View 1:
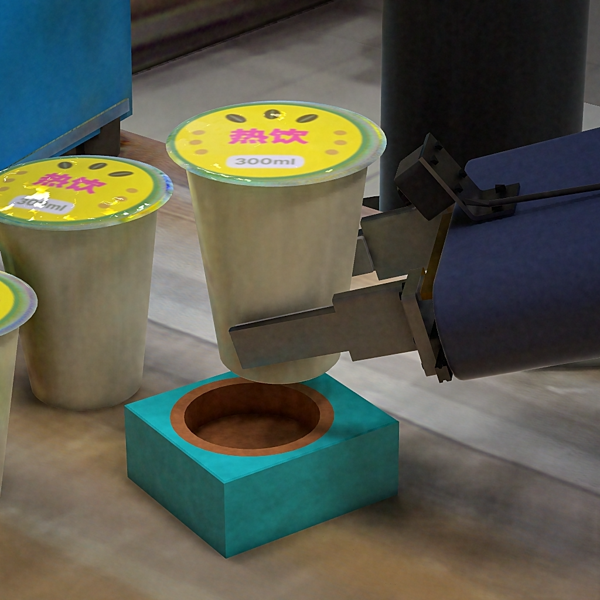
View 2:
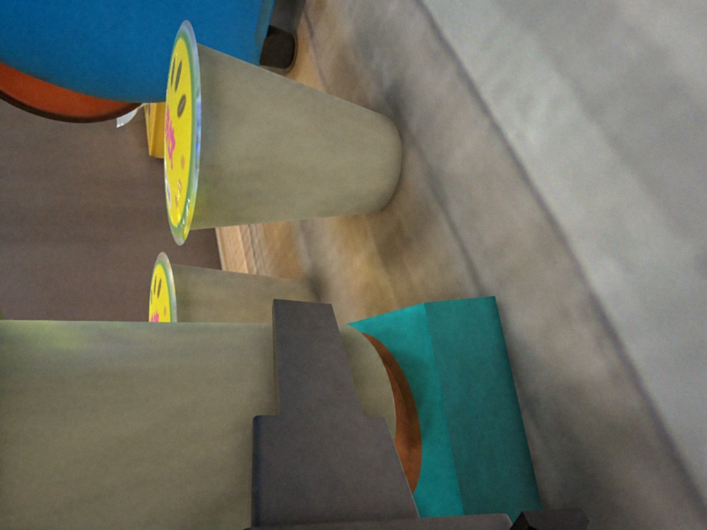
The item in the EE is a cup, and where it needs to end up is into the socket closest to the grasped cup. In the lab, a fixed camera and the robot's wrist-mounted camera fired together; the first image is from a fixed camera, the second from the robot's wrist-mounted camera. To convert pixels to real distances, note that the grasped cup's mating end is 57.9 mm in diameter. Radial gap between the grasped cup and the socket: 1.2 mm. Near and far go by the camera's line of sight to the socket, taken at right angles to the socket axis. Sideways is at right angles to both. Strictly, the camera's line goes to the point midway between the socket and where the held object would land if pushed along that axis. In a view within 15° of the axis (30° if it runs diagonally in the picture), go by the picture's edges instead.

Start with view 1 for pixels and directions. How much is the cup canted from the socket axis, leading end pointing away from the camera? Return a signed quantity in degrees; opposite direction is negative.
1.3

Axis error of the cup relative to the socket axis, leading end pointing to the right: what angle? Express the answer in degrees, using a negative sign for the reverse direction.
0.3

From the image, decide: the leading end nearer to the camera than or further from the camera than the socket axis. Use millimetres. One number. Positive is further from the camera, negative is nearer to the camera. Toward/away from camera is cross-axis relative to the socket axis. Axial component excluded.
22.7

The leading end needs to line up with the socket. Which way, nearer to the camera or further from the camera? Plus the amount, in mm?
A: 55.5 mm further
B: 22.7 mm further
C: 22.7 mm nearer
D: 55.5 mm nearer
C
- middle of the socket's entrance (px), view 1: [252, 415]
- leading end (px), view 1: [280, 356]
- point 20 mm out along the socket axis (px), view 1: [251, 375]
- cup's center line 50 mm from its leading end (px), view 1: [278, 256]
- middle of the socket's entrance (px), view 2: [366, 416]
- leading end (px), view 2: [355, 396]
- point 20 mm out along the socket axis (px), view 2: [325, 427]
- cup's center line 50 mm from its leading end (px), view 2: [217, 430]
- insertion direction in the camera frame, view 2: [0.85, -0.03, 0.52]
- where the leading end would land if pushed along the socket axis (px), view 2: [392, 388]
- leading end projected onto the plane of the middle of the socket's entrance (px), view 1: [280, 390]
